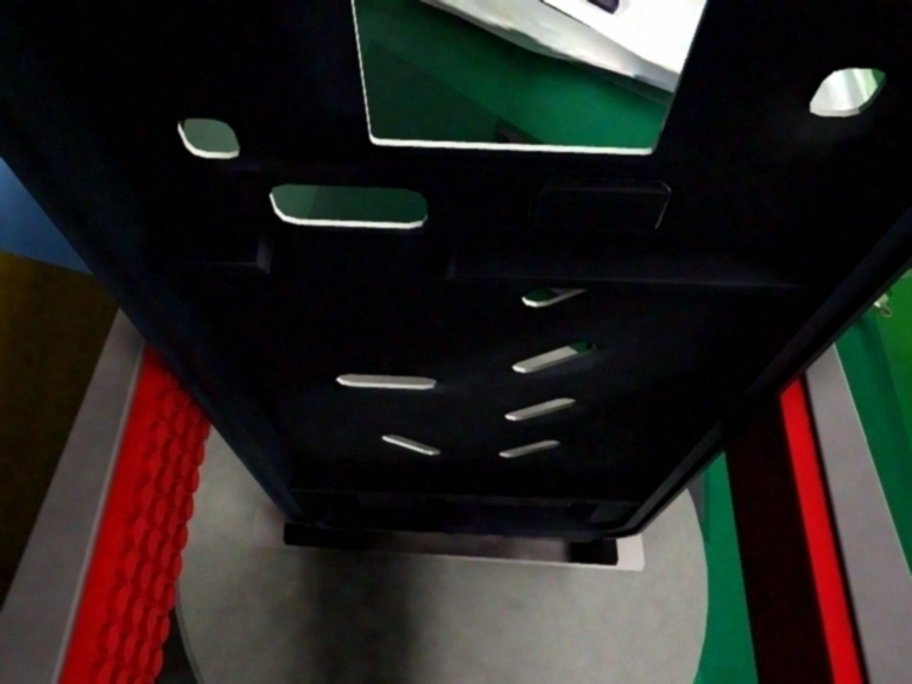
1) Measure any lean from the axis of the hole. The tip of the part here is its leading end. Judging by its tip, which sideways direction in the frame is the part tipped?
Right
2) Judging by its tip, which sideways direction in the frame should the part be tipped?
Left
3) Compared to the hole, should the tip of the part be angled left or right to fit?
Left.
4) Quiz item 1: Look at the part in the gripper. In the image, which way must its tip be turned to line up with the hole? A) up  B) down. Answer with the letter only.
B
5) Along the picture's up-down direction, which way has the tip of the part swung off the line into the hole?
Upward
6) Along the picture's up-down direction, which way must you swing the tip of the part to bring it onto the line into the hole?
Downward
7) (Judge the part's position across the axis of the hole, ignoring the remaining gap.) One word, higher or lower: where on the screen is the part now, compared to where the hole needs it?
higher
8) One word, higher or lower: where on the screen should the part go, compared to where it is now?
lower
